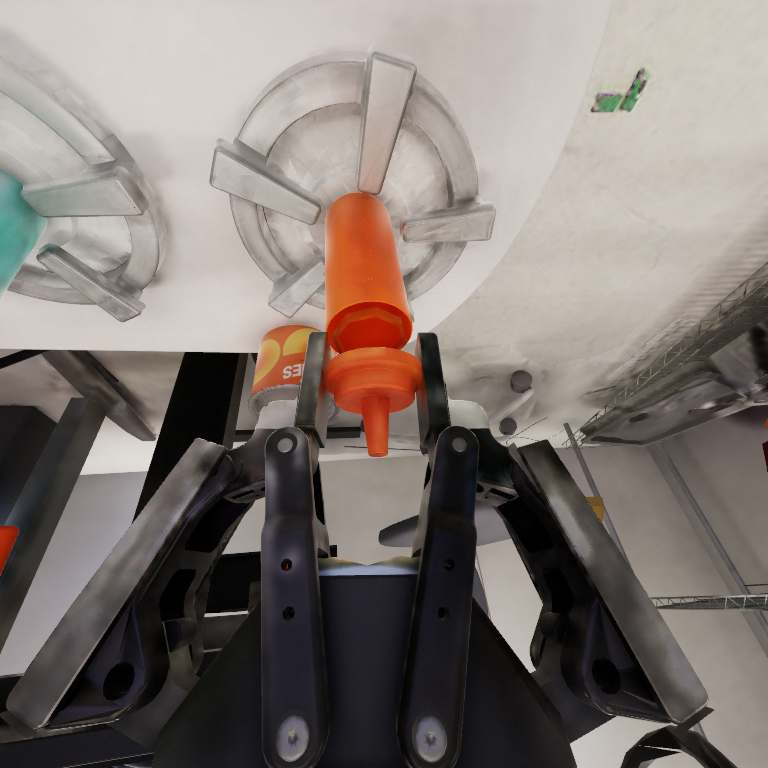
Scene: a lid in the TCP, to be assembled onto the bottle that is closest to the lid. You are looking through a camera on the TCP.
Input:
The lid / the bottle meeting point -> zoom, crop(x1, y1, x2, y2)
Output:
crop(250, 270, 470, 490)
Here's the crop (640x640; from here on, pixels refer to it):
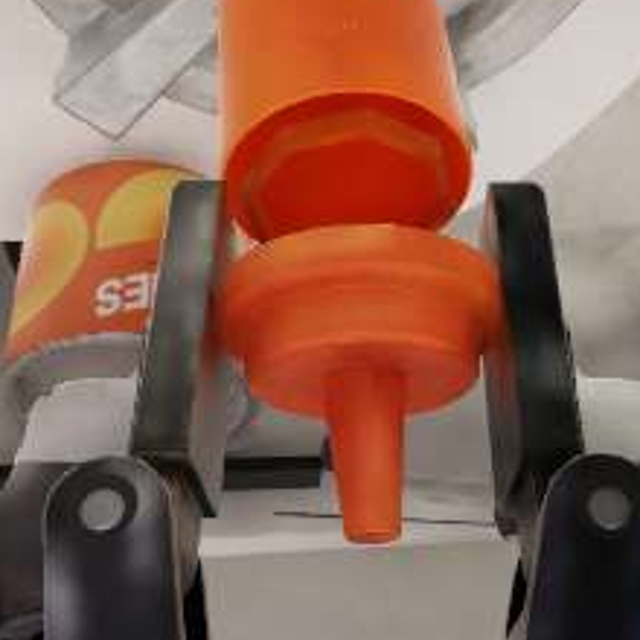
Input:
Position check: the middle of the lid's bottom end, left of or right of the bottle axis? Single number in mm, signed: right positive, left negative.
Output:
0.5
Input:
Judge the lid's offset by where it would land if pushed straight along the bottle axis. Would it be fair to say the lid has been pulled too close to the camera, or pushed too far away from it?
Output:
pulled
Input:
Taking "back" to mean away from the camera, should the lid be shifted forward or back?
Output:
back
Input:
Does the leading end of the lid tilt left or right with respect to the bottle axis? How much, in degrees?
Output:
Right, 3.8°
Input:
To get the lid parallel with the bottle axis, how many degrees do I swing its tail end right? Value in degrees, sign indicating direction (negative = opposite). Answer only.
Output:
3.8
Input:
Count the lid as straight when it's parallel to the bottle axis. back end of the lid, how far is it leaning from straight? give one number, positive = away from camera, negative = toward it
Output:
+10.6°
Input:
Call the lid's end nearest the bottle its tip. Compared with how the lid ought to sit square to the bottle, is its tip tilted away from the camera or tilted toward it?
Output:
Toward it
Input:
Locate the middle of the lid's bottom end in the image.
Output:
(360, 294)
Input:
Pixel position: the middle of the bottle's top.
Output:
(349, 208)
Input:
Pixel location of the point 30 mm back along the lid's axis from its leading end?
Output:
(363, 537)
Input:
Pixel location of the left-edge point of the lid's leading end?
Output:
(218, 297)
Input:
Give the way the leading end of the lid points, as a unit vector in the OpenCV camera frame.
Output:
[-0.02, -0.92, 0.40]
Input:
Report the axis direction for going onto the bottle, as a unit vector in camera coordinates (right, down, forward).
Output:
[-0.09, -0.82, 0.56]
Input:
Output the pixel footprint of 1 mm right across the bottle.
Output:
7.3
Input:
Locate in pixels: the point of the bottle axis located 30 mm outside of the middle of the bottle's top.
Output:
(365, 397)
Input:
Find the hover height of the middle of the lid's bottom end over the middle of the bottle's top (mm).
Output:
17.1 mm
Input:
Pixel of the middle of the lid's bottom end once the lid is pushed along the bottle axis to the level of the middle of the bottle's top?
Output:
(352, 191)
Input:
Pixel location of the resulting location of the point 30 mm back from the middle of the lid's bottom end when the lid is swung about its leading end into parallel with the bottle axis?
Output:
(380, 520)
